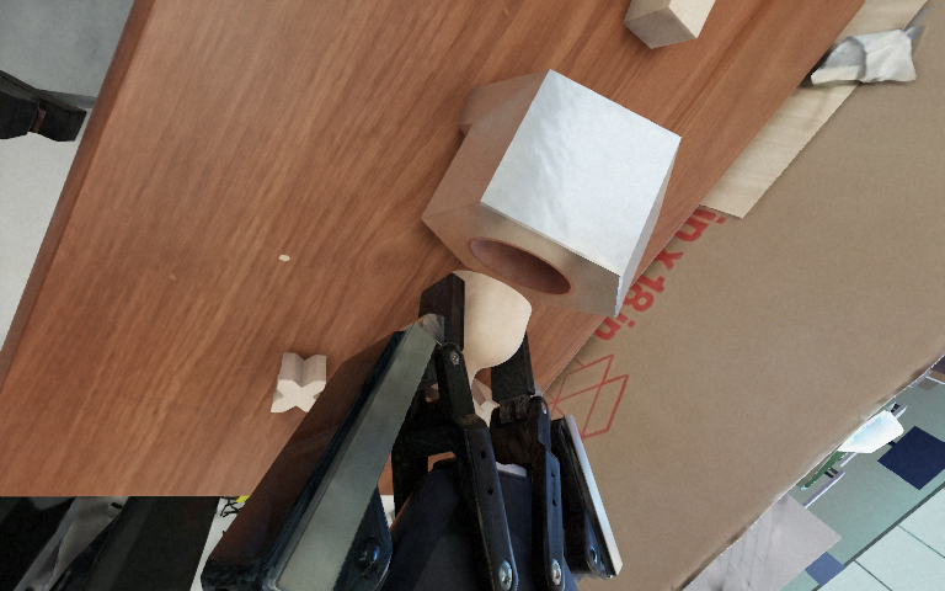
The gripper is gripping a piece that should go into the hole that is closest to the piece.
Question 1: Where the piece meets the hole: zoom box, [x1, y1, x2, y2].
[400, 200, 590, 390]
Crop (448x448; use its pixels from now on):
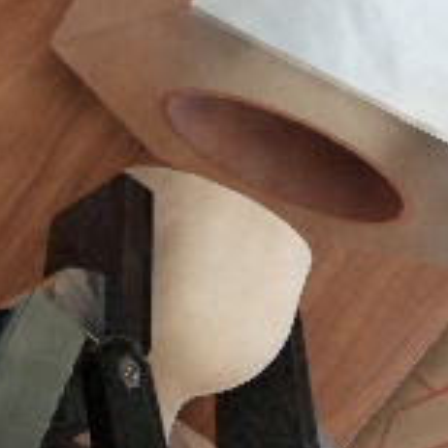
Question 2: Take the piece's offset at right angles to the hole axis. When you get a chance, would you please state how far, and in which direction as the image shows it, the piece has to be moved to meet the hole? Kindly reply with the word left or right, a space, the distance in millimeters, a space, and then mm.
right 7.3 mm
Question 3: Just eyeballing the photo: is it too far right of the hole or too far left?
It's too far left.
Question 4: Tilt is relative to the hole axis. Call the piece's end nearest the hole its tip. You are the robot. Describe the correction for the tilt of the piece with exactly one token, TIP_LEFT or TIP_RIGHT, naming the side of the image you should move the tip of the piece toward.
TIP_RIGHT
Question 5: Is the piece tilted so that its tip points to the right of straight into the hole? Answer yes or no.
no
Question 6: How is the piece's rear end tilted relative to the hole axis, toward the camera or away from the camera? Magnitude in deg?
toward, 9°
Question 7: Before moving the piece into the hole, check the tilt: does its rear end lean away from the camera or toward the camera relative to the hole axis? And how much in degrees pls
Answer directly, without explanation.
toward, 9°
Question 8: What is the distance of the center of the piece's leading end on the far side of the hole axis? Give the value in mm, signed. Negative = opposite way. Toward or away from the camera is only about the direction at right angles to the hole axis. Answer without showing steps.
18.9
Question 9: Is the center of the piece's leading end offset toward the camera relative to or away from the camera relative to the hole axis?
away
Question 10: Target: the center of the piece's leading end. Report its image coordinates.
(212, 222)
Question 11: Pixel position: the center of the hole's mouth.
(280, 163)
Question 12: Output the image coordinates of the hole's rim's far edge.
(264, 190)
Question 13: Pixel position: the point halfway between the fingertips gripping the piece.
(184, 254)
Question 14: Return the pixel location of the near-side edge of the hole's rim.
(304, 125)
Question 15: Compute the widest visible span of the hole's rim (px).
257 px
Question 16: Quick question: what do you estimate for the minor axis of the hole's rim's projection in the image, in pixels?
76 px
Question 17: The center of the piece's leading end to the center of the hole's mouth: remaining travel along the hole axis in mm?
13.1 mm
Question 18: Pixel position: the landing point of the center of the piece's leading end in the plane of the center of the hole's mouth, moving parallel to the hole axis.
(238, 171)
